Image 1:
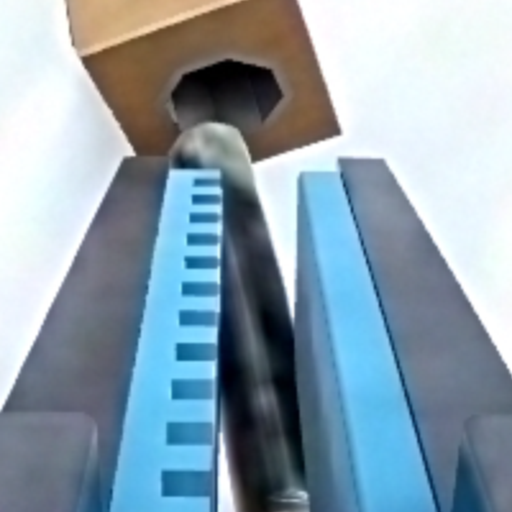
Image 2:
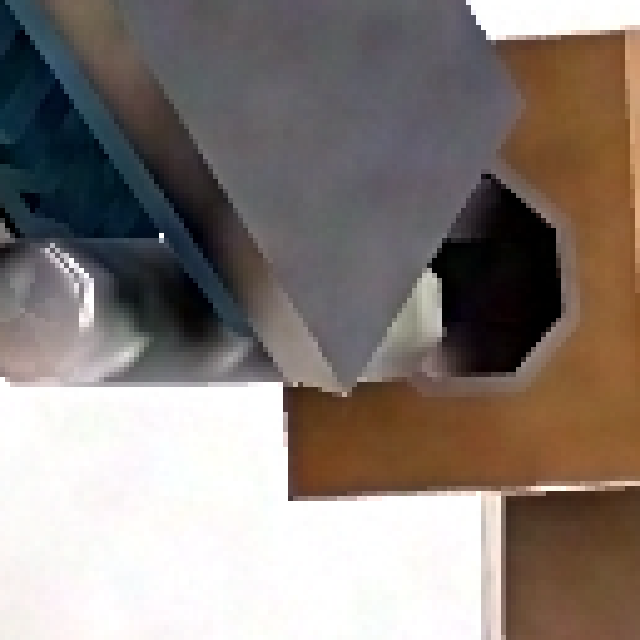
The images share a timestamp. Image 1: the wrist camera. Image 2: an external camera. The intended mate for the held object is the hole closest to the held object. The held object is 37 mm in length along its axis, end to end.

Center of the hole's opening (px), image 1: (224, 99)
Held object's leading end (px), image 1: (205, 141)
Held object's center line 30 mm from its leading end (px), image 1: (268, 434)
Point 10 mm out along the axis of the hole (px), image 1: (246, 182)
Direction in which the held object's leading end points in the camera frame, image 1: [-0.15, -0.87, 0.48]
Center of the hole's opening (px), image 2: (462, 275)
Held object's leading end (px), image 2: (386, 311)
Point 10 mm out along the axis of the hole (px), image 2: (375, 275)
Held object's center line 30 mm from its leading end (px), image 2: (99, 312)
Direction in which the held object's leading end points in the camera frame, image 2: [0.40, -0.01, 0.91]
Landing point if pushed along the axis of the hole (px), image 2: (410, 311)
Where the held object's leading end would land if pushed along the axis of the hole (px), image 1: (200, 119)
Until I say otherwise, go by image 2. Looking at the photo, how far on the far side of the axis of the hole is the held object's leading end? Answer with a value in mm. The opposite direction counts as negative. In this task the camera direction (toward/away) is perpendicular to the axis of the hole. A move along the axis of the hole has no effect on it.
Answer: 2.7
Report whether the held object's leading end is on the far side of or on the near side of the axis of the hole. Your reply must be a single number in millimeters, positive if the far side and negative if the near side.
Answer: 2.7
